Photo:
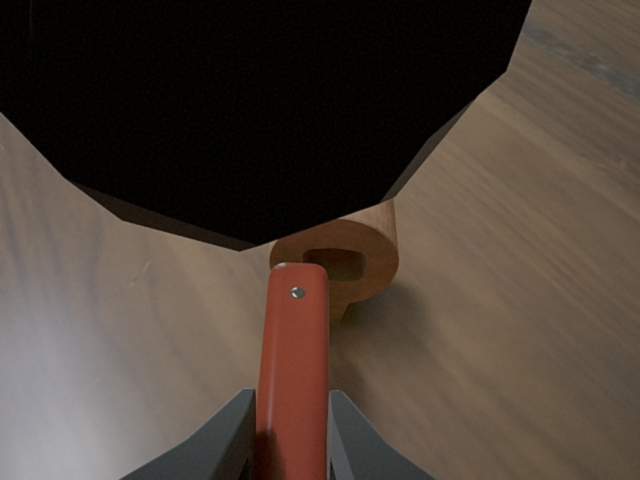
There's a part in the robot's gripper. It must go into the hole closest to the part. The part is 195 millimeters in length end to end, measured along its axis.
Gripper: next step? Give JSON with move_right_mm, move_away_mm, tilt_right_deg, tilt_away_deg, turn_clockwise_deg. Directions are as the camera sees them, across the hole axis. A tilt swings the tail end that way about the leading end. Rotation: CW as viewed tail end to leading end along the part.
{"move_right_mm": 10.2, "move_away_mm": 4.1, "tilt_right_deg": -1, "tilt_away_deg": 3, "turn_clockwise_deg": 0}
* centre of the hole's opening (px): [333, 264]
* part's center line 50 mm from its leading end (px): [291, 425]
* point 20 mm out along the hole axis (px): [332, 317]
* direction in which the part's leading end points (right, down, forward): [0.01, -0.67, 0.74]
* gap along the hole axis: 6.4 mm
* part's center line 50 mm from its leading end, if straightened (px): [287, 431]
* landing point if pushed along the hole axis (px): [300, 254]
